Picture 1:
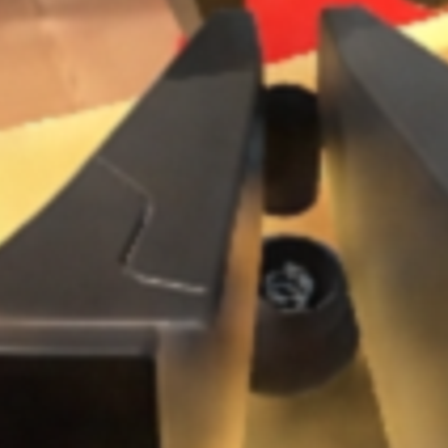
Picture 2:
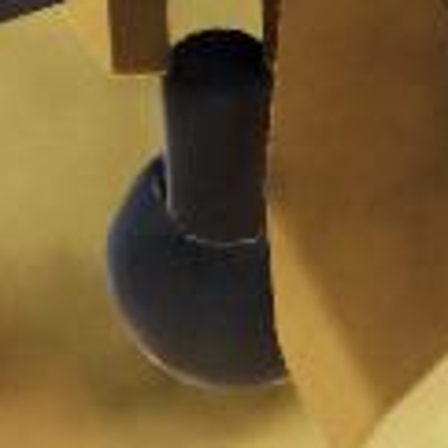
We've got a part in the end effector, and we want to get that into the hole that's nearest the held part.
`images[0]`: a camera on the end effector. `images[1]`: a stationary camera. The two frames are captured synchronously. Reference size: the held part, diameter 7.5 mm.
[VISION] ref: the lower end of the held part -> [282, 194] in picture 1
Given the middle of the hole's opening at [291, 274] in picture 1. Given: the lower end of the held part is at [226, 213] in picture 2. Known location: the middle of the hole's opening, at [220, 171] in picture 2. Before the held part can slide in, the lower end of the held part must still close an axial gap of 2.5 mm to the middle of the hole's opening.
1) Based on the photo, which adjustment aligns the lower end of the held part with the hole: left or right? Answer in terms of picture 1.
right
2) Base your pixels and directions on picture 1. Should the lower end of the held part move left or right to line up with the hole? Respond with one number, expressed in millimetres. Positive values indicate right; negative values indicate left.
+2.5
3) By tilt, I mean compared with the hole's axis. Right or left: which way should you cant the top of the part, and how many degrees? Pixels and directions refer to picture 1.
Right, 5 degrees
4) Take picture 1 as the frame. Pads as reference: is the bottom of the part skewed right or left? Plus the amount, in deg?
0 degrees
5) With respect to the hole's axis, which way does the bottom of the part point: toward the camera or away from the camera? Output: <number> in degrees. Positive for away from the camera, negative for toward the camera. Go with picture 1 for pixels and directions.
-2
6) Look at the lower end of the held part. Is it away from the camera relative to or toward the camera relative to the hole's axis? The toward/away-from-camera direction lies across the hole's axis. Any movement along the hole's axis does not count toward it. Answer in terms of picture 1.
away
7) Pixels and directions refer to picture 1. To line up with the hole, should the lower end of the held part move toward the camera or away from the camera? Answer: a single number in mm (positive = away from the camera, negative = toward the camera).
-8.6
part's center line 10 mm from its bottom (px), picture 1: [285, 124]
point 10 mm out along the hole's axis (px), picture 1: [305, 209]
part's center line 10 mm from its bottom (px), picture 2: [219, 91]
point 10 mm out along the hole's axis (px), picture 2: [200, 48]
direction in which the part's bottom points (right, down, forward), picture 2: [0.05, 0.78, 0.63]
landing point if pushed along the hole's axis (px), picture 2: [231, 244]
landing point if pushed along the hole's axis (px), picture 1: [280, 209]
